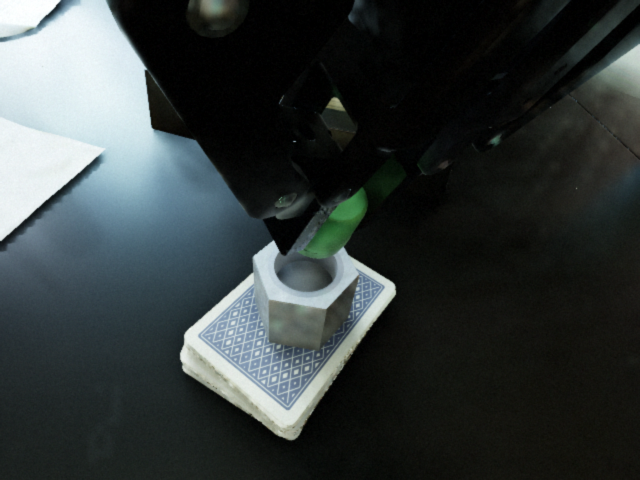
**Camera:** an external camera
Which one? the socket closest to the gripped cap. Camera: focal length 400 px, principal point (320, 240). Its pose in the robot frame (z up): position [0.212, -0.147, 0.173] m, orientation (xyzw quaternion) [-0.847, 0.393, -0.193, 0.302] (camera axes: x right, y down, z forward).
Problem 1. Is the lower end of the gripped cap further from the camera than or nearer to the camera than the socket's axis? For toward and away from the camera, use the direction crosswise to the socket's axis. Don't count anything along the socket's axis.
Nearer
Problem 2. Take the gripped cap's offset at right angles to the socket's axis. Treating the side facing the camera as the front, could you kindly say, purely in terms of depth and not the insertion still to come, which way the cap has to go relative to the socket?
Toward the back
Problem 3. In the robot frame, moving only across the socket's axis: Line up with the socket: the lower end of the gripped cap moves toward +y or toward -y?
+y
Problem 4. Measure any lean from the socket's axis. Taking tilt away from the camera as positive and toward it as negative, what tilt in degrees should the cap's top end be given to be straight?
+8°
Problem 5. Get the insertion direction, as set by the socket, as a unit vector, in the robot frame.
[0.00, 0.00, -1.00]
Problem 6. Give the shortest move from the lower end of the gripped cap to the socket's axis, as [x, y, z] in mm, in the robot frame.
[0.7, 2.1, 0.0]
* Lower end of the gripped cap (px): (313, 229)
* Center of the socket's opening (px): (306, 265)
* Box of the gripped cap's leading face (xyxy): [280, 202, 344, 259]
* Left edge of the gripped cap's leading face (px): (280, 220)
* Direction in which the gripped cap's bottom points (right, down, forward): [-0.31, 0.52, 0.80]
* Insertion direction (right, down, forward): [-0.09, 0.66, 0.74]
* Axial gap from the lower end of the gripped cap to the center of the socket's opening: 24.2 mm
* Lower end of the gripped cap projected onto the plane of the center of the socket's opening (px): (308, 269)
